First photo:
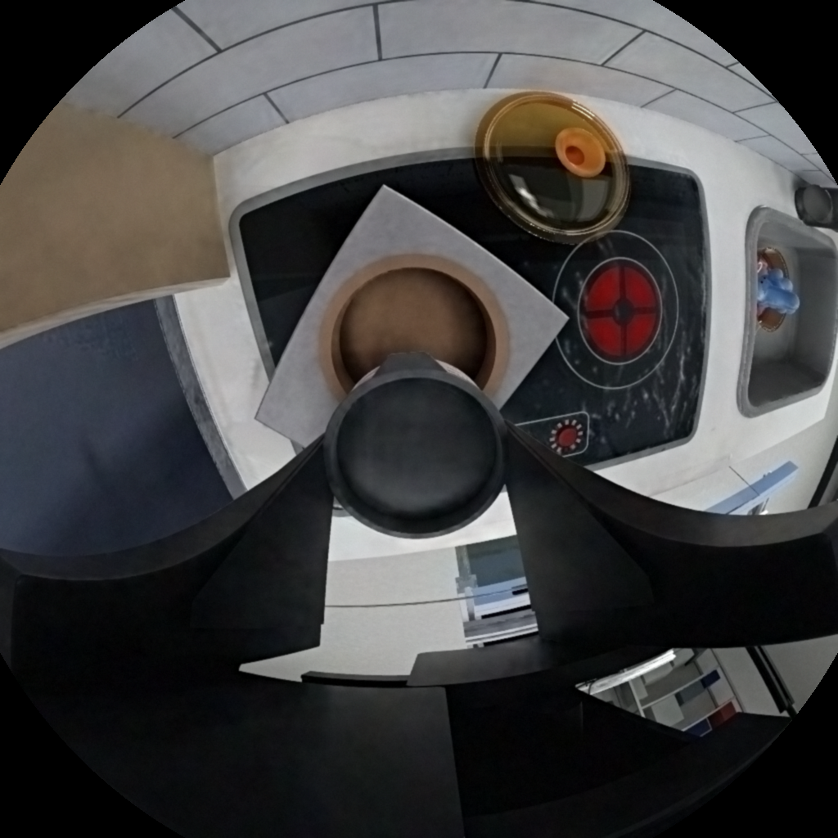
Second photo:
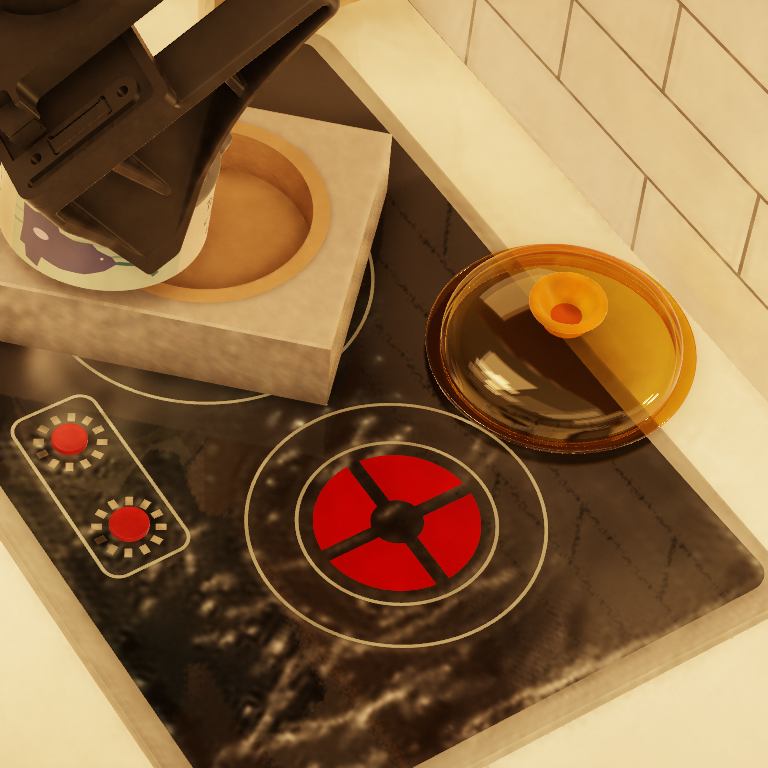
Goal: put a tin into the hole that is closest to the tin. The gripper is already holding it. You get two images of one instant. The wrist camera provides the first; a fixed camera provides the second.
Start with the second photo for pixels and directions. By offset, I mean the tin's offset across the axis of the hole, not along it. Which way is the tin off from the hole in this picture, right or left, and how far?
Left, 31.4 mm

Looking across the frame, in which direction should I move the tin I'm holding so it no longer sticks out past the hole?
To the right.

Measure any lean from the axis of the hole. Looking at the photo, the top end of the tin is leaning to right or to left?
right

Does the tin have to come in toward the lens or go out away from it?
out

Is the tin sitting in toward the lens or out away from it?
in

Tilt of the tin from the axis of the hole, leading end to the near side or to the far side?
Near side
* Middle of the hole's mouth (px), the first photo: (413, 351)
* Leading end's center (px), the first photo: (416, 434)
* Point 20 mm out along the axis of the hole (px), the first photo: (414, 364)
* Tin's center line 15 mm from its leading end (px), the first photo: (416, 448)
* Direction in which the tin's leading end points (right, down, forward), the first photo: [-0.02, -0.32, 0.95]
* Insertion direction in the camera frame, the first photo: [-0.03, -0.43, 0.90]
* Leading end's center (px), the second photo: (103, 215)
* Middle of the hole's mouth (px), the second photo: (204, 207)
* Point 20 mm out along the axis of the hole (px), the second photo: (205, 163)
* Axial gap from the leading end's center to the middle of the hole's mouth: 8.6 mm
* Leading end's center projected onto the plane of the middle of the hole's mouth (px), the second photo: (103, 234)
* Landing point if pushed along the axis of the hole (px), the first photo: (415, 425)

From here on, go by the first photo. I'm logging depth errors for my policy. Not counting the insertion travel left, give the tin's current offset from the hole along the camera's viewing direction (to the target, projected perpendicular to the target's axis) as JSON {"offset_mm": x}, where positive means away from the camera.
{"offset_mm": 33.4}
